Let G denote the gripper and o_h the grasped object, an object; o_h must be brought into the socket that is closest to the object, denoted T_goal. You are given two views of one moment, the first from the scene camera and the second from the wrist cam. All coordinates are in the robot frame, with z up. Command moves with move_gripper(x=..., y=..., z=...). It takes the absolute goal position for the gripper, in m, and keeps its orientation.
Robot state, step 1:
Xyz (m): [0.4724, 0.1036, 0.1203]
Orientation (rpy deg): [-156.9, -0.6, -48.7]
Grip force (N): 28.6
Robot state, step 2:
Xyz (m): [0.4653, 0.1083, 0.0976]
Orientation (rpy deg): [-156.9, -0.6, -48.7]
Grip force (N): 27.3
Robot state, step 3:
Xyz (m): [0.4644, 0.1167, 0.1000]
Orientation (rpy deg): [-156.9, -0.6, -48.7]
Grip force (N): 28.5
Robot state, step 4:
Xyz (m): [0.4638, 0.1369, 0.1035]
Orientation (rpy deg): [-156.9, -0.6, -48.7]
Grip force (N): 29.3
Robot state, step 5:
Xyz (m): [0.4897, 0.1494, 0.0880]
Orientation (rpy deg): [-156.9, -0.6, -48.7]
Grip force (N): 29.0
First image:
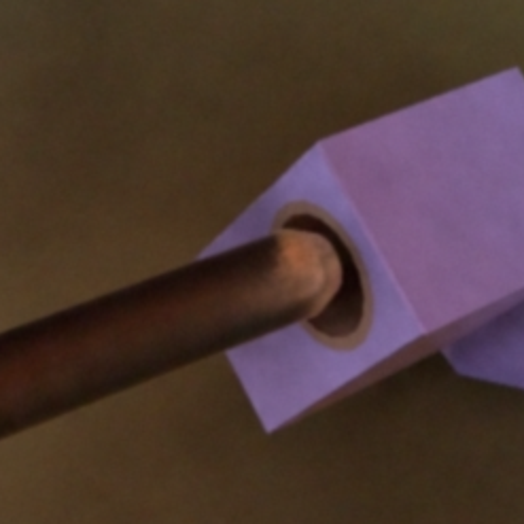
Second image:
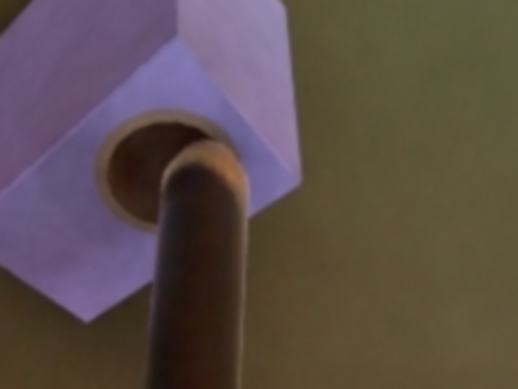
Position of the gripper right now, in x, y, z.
[0.4897, 0.1494, 0.0880]
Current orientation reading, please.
[-156.9, -0.6, -48.7]
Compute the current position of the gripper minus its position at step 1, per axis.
[0.0173, 0.0458, -0.0323]
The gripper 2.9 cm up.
move_gripper(x=0.4897, y=0.1494, z=0.1170)
